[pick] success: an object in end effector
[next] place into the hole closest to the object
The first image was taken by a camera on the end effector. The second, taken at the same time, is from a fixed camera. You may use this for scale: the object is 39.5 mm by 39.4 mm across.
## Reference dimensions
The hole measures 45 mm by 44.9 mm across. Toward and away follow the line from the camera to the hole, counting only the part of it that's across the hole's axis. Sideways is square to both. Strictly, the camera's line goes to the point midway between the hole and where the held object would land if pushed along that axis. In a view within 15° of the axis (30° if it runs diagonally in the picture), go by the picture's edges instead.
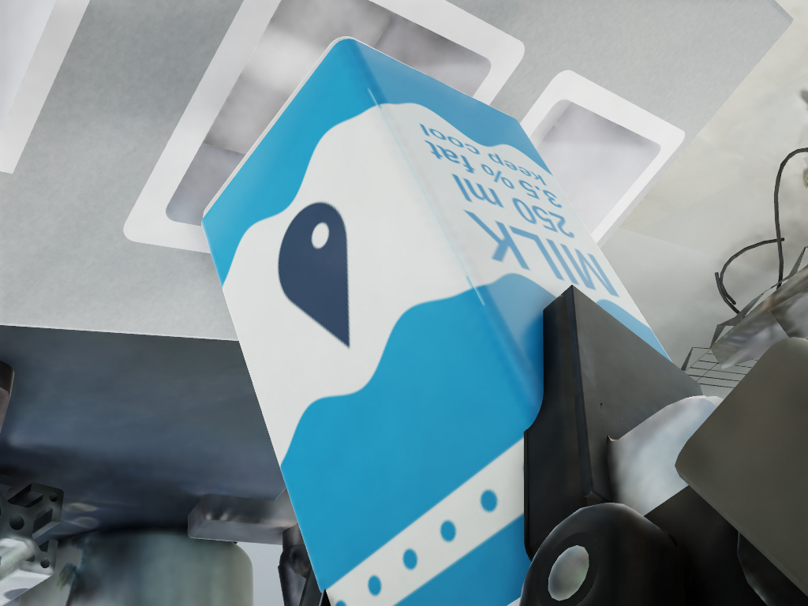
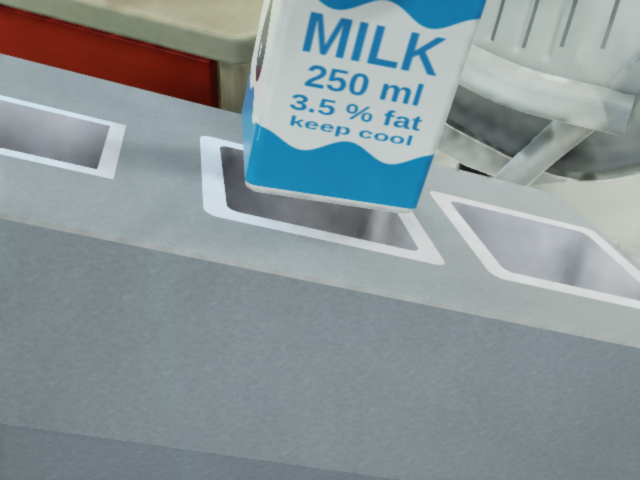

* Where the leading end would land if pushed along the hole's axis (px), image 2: [312, 194]
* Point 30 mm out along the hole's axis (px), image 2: [350, 76]
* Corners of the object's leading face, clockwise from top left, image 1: [335, 24], [511, 112], [373, 261], [194, 215]
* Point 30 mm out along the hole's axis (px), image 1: [429, 253]
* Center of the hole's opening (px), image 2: [313, 194]
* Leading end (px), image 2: [321, 166]
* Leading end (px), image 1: [357, 162]
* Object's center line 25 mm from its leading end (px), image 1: [413, 278]
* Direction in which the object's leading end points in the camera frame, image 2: [-0.23, 0.83, 0.51]
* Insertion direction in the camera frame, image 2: [-0.29, 0.89, 0.36]
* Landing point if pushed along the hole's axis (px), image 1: [336, 136]
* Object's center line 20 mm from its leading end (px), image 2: [342, 89]

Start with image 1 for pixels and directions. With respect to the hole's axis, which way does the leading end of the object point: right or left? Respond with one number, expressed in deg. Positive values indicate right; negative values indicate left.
10

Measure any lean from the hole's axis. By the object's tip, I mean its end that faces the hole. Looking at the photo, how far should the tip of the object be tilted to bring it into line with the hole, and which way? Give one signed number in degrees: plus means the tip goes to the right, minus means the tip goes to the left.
-10°

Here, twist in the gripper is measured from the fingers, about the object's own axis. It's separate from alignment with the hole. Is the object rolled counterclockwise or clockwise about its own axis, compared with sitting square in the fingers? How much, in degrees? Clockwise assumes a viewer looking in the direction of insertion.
0°
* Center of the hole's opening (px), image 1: [336, 136]

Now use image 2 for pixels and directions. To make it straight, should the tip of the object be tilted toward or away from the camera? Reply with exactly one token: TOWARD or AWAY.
TOWARD

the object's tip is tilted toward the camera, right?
no

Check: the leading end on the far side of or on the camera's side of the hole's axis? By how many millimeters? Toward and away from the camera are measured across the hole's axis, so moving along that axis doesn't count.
0.1 mm to the far side
